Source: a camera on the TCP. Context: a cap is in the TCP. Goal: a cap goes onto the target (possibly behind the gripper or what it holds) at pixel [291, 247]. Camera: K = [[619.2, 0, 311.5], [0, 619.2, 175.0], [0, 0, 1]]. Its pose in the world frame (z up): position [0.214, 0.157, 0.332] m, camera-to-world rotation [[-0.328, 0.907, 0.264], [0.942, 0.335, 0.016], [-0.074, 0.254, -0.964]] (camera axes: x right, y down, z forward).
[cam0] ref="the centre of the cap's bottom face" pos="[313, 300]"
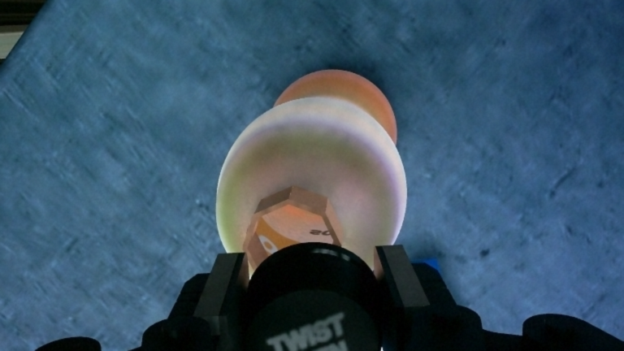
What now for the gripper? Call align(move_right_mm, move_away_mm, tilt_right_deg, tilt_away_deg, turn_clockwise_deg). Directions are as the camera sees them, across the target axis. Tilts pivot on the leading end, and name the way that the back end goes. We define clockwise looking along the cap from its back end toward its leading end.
align(-8.4, -4.4, -7, -8, 0)

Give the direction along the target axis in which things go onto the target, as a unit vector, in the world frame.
[0.00, 0.00, -1.00]

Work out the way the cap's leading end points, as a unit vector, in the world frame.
[-0.11, -0.13, -0.98]

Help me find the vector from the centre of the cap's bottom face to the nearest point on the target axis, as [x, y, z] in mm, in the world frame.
[-3.3, -8.9, 0.0]
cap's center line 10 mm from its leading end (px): [313, 325]
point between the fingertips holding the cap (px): [312, 295]
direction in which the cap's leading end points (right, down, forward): [-0.01, -0.40, 0.92]
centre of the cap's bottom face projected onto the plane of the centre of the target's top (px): [318, 268]
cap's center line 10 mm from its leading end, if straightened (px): [310, 320]
